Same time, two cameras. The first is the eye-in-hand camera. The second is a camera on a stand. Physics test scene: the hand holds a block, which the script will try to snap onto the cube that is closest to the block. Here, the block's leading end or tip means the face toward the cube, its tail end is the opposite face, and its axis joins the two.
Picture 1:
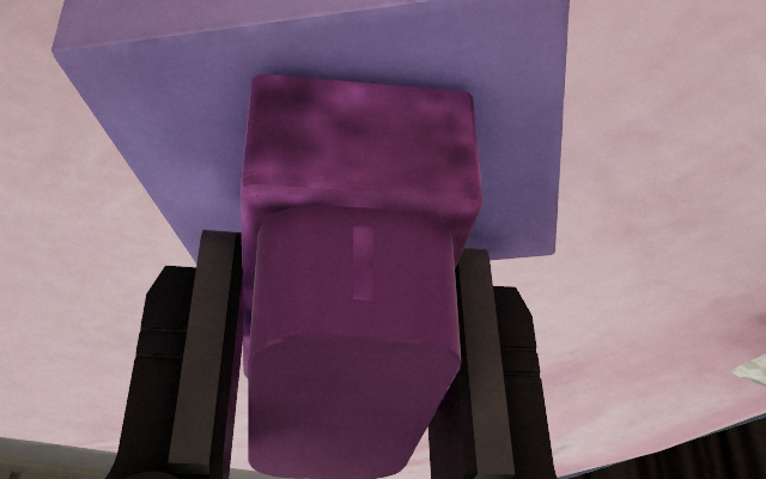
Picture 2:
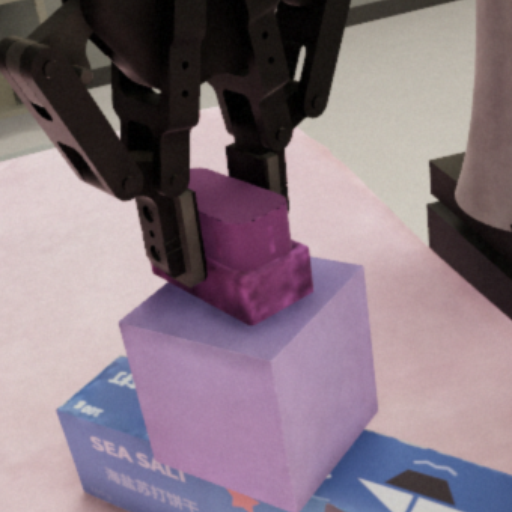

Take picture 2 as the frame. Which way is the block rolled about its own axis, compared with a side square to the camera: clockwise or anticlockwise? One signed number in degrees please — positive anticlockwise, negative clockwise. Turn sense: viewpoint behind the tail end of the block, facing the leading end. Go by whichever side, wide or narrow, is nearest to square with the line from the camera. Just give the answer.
+34.7
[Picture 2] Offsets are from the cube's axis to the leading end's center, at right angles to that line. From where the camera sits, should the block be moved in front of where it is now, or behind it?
in front
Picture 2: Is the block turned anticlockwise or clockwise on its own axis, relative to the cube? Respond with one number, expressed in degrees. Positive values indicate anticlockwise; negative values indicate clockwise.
-16.7
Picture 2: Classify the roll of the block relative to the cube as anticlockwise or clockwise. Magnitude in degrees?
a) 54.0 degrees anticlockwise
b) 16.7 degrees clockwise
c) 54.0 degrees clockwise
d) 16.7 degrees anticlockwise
b
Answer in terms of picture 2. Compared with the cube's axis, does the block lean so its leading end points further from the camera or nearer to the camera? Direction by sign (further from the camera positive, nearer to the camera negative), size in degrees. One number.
+1.4
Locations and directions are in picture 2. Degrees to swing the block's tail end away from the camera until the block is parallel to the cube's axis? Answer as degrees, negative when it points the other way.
+1.4
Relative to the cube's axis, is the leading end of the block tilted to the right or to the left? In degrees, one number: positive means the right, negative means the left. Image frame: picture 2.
-0.8
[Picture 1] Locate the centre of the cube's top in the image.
[344, 173]
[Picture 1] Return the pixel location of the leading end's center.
[342, 209]
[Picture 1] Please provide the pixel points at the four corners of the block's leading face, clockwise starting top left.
[250, 71], [476, 91], [403, 300], [249, 292]
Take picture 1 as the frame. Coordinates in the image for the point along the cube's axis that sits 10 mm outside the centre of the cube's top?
[343, 226]
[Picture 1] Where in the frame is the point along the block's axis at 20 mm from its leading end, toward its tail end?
[341, 316]
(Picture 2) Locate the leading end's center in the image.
[229, 281]
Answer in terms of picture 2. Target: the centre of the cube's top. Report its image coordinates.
[241, 292]
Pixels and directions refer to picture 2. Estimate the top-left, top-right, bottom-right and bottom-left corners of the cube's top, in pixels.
[114, 321], [219, 239], [368, 263], [271, 360]
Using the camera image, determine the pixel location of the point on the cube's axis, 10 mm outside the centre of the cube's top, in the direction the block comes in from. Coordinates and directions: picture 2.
[237, 269]
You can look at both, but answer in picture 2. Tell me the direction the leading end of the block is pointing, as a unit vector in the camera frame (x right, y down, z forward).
[0.18, 0.86, 0.48]
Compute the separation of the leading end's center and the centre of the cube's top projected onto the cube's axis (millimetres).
2.8
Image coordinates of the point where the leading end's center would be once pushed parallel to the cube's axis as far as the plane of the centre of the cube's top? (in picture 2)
[230, 287]
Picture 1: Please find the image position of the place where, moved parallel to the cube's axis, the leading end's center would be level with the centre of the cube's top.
[343, 195]
